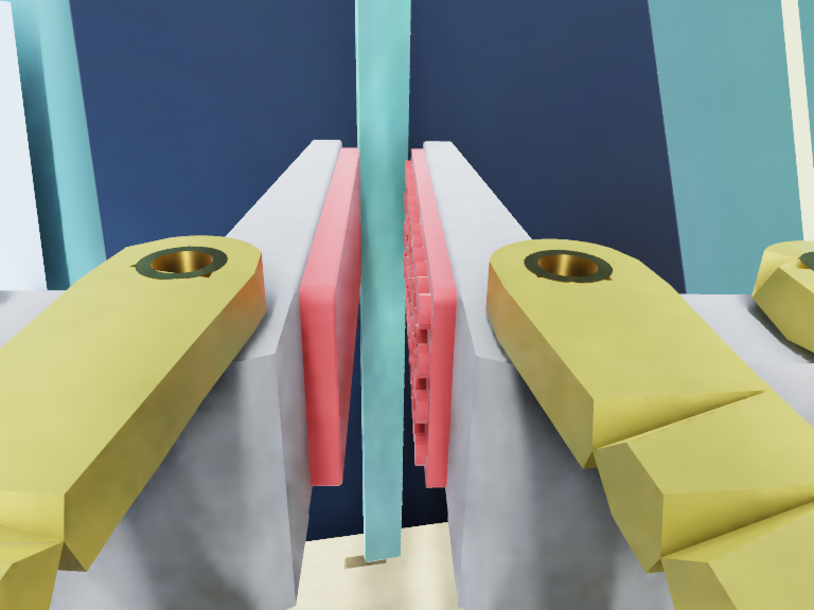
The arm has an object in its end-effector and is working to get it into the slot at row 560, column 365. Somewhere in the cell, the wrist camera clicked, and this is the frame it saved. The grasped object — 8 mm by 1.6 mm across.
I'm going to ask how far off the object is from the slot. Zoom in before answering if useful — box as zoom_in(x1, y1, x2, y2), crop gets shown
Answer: zoom_in(290, 420, 480, 610)
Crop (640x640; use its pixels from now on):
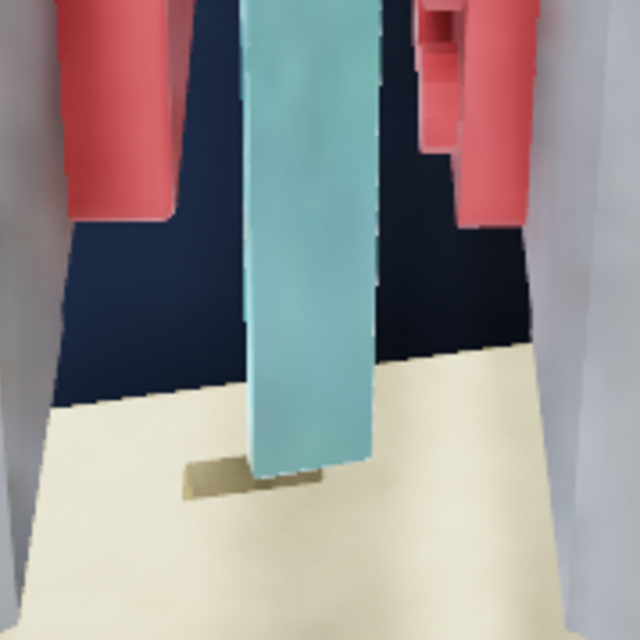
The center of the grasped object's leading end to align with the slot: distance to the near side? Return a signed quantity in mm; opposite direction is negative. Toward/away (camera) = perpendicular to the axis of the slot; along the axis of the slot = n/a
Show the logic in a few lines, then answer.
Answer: Leading end at (310, 461), slot at (253, 472)
Gap along the axis ≈ 12.7 mm
Pushed straight in, it lands at (337, 613)
Its miss has a component of 155.7 px to the near side
Scale that way ≈ 10.16 px/mm
Offset = 155.7 / 10.16 = 15.3 mm
Answer: -15.3
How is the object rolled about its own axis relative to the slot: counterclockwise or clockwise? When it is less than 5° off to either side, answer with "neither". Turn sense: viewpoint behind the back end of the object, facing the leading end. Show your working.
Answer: Across its leading end, its midline runs from (250, 471) to (370, 451)
Matched to the slot, that would run from (249, 463) to (371, 459)
So it's rolled about 10° counterclockwise
Answer: Counterclockwise
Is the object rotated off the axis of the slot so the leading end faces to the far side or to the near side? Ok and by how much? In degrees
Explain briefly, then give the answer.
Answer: If it were straight, the object would be seen about 50° from end-on
It's seen about 43° from end-on
Its back end leans 50 - 43 = 7° to the near side, so its leading end points to the far side
Answer: Far side, 7°
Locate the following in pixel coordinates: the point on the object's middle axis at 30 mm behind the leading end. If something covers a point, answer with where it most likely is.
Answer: (311, 93)
